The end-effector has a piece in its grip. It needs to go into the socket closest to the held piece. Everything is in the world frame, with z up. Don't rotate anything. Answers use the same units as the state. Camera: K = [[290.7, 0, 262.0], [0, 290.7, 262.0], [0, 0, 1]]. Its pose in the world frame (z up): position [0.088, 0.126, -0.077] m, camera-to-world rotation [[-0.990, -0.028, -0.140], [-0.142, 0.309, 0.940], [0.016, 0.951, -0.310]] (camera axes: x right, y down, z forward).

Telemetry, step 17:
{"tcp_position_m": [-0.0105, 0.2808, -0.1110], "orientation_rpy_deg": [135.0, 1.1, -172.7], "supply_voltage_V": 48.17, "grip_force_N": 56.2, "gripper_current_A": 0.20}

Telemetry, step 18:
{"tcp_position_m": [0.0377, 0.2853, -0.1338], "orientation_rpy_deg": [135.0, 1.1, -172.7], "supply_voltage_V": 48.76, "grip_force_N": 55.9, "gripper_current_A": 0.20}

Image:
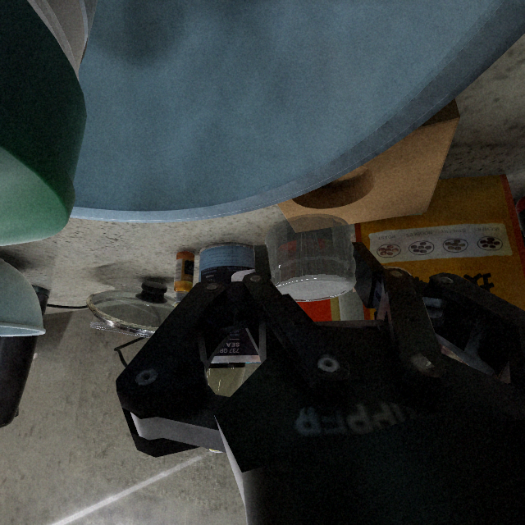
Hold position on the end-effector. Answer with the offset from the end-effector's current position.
[0.0000, 0.0000, 0.0000]

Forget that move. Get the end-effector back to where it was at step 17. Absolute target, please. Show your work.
Now at [0.0377, 0.2853, -0.1338]
Move by [-0.0482, -0.0045, 0.0228]
x: 0.0377 - 0.0482 = -0.0105
y: 0.2853 - 0.0045 = 0.2808
z: -0.1338 + 0.0228 = -0.1110
=> [-0.0105, 0.2808, -0.1110]
